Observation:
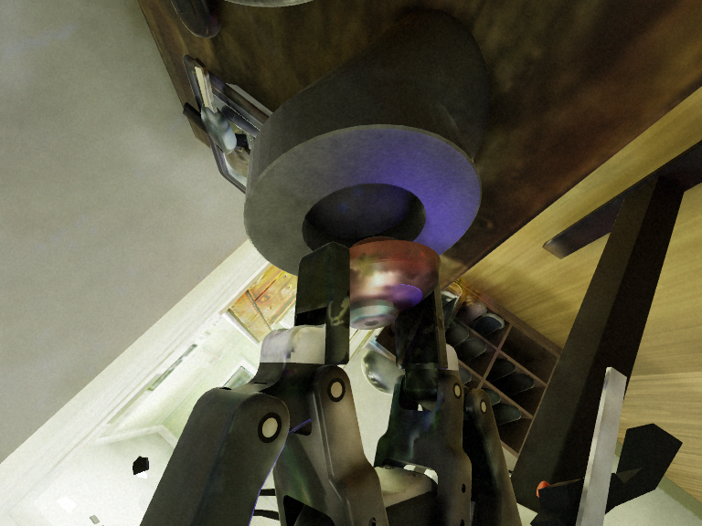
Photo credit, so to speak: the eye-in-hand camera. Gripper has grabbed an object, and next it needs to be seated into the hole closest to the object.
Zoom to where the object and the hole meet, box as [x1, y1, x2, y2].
[250, 120, 510, 380]
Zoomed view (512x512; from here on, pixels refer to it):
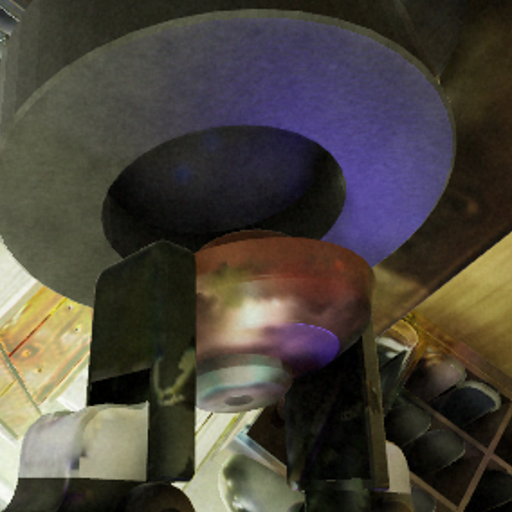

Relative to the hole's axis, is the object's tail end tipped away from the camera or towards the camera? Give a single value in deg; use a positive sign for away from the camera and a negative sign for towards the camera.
0.4

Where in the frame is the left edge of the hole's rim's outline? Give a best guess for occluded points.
(105, 238)

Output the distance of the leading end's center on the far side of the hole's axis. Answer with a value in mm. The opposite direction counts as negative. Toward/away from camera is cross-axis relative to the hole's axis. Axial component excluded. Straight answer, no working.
2.8

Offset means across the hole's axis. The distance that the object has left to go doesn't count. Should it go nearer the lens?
Yes

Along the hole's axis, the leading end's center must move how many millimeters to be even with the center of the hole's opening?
10.4 mm

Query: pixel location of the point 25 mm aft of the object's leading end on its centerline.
(263, 370)

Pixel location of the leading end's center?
(246, 260)

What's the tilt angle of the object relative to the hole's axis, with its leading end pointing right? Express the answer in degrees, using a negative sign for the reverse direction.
1.3

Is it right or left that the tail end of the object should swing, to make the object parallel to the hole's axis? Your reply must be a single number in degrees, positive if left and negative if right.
-1.3

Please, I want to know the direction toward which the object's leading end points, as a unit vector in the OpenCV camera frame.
[-0.09, -0.85, 0.52]

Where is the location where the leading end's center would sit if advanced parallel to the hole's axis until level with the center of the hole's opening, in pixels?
(239, 221)

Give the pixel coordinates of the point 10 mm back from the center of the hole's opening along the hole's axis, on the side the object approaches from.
(230, 254)
